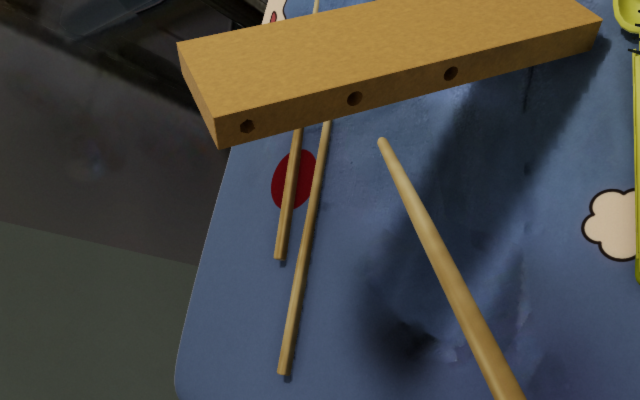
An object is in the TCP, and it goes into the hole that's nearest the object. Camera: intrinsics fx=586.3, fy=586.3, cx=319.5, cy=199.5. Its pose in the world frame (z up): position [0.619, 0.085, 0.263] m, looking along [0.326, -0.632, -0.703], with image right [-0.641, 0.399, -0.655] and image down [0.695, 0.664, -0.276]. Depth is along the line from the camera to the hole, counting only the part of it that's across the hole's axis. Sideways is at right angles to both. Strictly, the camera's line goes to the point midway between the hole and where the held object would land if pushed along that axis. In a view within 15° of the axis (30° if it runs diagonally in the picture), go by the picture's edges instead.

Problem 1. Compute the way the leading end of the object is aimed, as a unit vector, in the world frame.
[-0.05, -0.96, -0.27]
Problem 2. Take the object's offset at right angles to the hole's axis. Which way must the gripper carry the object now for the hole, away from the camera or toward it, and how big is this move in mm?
Away from the camera, 5.0 mm.
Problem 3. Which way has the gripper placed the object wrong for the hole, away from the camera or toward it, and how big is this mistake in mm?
Toward the camera, 5.0 mm.
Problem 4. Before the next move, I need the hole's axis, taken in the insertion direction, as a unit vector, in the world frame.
[0.00, -1.00, 0.00]
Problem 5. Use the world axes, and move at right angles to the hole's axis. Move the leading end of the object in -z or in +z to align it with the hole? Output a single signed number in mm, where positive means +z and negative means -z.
-5.3
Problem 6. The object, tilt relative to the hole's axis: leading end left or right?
Right
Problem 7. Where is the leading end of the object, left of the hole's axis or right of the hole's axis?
Left
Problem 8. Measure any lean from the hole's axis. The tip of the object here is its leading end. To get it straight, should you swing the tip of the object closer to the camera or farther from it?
closer
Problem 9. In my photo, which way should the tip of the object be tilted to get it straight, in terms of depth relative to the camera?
Toward the camera
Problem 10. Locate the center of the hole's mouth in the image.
(354,98)
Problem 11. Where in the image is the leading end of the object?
(381,140)
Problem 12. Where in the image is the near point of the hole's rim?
(350,93)
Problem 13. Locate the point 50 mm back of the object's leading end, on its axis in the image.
(423,225)
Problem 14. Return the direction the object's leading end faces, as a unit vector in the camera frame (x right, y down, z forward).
[-0.17, -0.59, 0.79]
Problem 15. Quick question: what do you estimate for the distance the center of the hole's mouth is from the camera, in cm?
24.4 cm
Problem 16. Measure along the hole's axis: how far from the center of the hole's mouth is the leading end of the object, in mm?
30.8 mm
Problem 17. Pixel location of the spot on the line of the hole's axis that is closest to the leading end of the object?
(390,144)
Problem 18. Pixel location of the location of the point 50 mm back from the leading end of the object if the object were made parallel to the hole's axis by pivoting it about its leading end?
(455,235)
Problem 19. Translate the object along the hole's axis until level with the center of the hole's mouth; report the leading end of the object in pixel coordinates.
(345,94)
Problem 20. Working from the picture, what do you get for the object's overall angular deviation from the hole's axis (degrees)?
16.1°
